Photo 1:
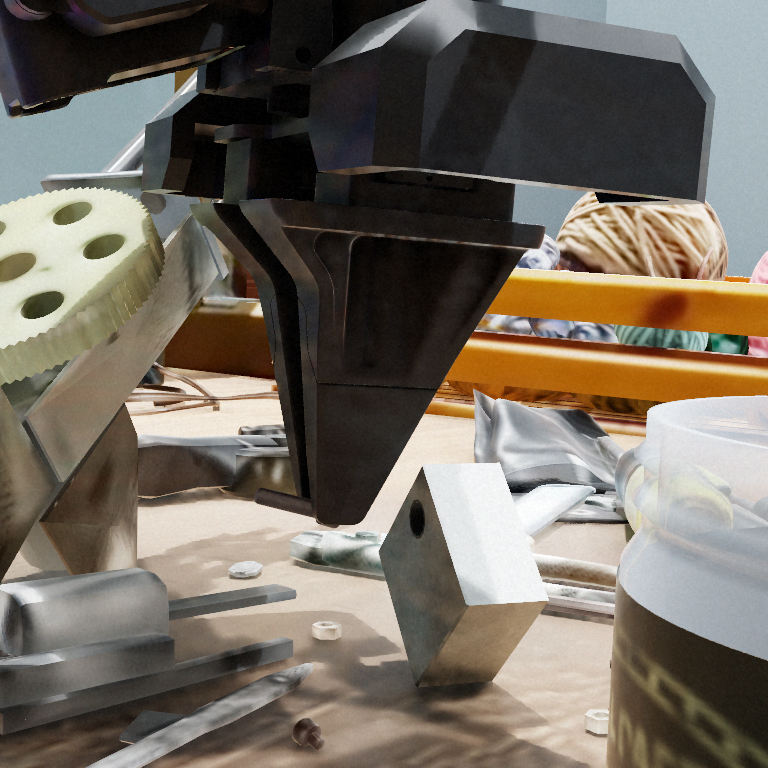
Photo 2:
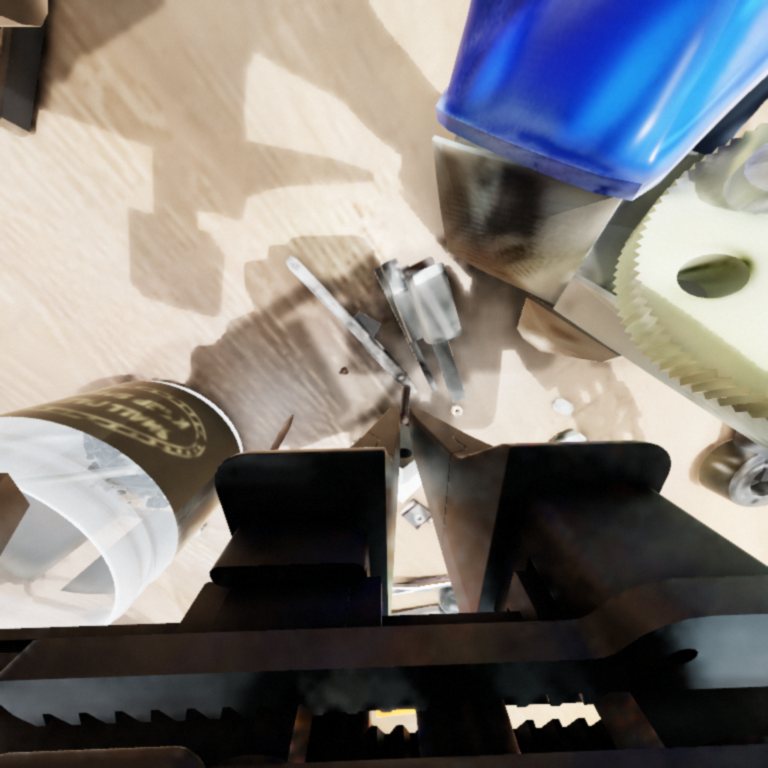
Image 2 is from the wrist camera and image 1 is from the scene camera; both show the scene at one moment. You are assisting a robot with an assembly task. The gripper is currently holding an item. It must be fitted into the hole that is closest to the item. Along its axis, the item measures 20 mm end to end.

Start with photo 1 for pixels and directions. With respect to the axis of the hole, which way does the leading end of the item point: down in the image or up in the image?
Down
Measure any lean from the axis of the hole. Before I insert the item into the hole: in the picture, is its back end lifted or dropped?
Lifted
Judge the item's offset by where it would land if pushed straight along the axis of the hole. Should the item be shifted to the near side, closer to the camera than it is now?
No
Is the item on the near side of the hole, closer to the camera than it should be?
Yes
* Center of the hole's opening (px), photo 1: [417, 519]
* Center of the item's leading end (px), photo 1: [339, 515]
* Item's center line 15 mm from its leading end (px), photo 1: [278, 500]
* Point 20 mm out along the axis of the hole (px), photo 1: [336, 522]
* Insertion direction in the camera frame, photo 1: [0.93, 0.00, 0.37]
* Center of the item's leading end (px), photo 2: [402, 420]
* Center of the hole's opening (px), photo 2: [403, 452]
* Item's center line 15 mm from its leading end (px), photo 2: [405, 395]
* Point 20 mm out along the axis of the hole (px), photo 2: [403, 418]
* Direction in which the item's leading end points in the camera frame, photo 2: [-0.04, 0.86, 0.51]
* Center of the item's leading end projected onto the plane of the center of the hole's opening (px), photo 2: [402, 454]
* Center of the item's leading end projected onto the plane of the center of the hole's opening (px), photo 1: [418, 512]
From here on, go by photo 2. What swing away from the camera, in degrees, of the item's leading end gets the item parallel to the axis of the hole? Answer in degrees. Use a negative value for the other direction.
-13.9
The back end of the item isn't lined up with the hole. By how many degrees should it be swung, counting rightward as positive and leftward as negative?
-4.4°
